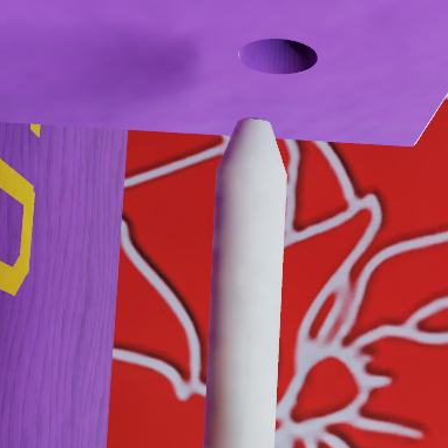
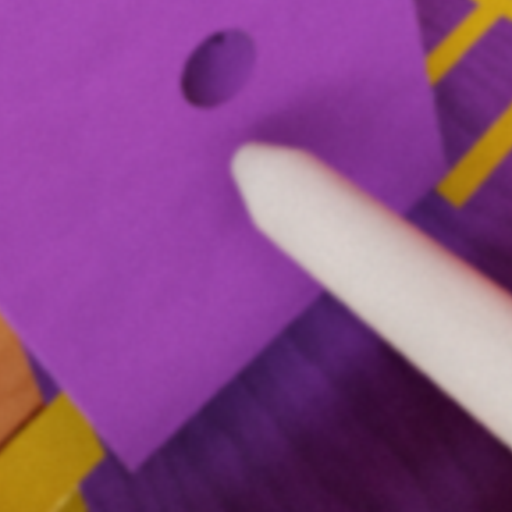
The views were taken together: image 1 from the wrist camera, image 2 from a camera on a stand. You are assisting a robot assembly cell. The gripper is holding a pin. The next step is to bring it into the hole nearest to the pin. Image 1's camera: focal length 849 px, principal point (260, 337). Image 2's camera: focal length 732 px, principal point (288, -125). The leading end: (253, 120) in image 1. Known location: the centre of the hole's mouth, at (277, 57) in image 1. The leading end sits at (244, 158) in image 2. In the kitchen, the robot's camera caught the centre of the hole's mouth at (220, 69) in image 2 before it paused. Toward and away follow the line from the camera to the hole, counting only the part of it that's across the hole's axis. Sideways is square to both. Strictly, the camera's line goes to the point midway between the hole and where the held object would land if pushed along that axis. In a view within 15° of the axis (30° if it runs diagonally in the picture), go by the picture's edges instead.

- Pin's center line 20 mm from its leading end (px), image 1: (245, 297)
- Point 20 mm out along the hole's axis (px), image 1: (270, 221)
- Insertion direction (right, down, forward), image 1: [0.05, -0.99, 0.12]
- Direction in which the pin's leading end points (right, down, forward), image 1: [0.05, -1.00, -0.01]
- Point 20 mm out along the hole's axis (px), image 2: (338, 180)
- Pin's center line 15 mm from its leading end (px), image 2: (358, 247)
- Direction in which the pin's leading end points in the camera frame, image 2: [-0.68, -0.23, 0.70]
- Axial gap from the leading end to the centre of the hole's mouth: 9.5 mm
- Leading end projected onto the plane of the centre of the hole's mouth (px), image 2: (196, 106)
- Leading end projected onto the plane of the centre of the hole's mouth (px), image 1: (258, 40)
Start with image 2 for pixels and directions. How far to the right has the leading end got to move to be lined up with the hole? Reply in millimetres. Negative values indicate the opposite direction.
4.5
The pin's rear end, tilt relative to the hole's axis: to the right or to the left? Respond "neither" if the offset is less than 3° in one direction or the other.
Right
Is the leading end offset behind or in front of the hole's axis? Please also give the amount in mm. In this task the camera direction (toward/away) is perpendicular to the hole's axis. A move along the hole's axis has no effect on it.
1.4 mm behind
